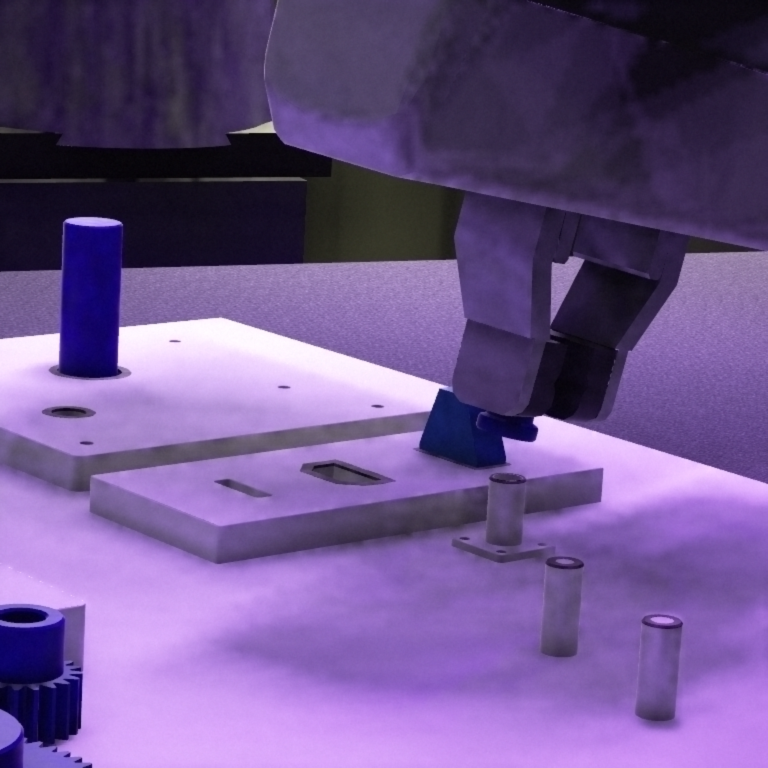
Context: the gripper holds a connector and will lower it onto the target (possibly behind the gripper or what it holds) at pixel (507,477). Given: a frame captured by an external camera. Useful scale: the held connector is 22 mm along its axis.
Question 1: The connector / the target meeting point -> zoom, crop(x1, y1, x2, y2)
crop(450, 400, 550, 500)
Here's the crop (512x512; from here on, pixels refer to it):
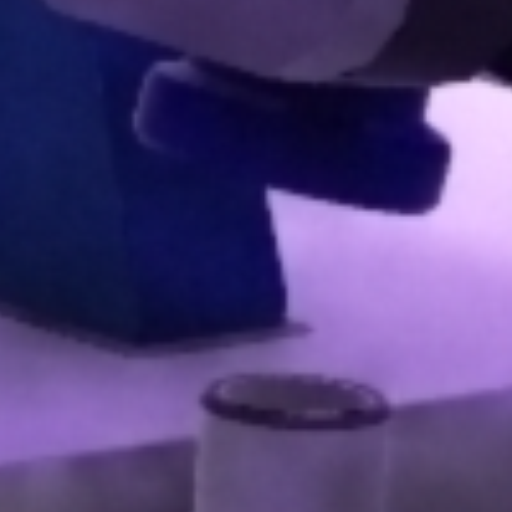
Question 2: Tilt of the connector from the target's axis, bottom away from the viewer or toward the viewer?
toward
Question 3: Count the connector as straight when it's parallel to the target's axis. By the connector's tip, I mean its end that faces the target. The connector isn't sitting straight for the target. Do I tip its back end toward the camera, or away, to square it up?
Toward
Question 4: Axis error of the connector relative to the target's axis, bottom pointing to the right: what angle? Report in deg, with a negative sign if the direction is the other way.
-10
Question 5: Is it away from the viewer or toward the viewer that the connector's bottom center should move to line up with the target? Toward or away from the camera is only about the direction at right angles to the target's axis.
away
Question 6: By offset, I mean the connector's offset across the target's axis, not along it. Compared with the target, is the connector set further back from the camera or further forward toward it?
Further forward
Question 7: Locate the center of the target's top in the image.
(296, 394)
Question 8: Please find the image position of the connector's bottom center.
(283, 175)
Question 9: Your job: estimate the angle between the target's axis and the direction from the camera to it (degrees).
76
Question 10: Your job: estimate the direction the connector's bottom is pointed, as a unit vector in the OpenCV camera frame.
[-0.24, 0.96, 0.10]
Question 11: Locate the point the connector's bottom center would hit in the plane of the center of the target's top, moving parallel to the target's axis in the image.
(268, 402)
